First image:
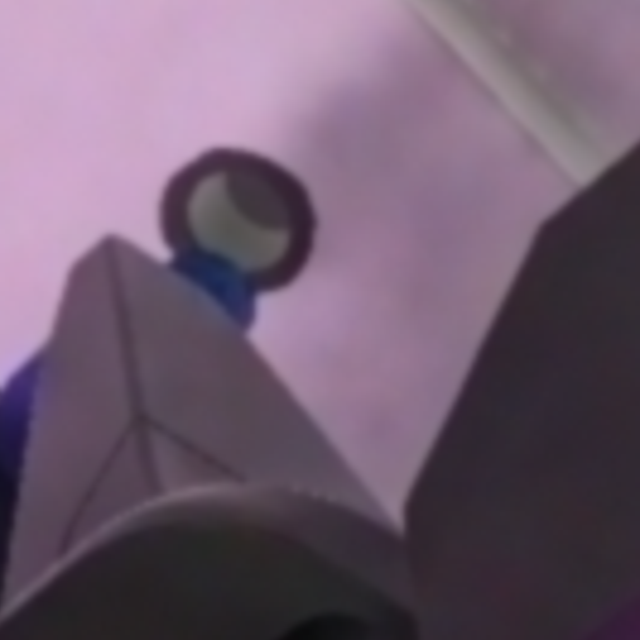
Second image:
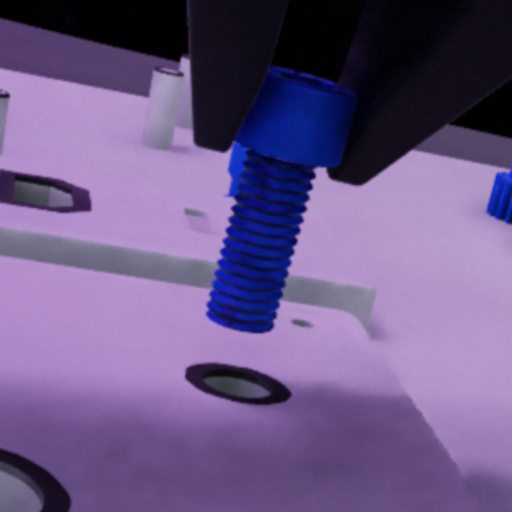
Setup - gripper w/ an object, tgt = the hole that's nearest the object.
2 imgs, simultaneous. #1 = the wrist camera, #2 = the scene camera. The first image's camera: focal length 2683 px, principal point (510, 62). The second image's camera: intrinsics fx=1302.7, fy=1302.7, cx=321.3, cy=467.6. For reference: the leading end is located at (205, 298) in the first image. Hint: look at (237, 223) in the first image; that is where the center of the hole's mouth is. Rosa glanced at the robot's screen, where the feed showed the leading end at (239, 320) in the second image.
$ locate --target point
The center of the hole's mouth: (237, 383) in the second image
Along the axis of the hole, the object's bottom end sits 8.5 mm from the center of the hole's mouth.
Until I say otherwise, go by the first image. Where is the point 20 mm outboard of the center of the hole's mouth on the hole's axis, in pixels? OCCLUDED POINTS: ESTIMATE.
(149, 320)
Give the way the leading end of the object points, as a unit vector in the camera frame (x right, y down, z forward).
[0.21, -0.27, 0.94]
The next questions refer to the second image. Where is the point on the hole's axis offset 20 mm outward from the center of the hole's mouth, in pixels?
(271, 223)
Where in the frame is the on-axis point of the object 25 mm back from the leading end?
(290, 106)
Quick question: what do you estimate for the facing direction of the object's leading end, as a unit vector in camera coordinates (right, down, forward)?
[-0.25, 0.90, 0.37]
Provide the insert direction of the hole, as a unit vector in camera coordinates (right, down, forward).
[-0.22, 0.90, 0.38]
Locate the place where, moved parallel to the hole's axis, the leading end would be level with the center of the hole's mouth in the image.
(225, 388)
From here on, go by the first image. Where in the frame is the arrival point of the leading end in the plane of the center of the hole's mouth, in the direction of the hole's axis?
(241, 257)
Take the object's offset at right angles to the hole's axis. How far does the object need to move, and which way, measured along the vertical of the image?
3 mm toward the top
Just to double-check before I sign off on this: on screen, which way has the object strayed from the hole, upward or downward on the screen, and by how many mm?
Downward, 3 mm
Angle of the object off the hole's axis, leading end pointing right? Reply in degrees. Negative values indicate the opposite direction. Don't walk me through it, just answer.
-1
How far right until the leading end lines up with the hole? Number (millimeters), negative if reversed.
0
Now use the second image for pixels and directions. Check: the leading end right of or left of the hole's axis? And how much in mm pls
Left, 1 mm
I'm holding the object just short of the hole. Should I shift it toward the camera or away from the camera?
I should shift it away from the camera.
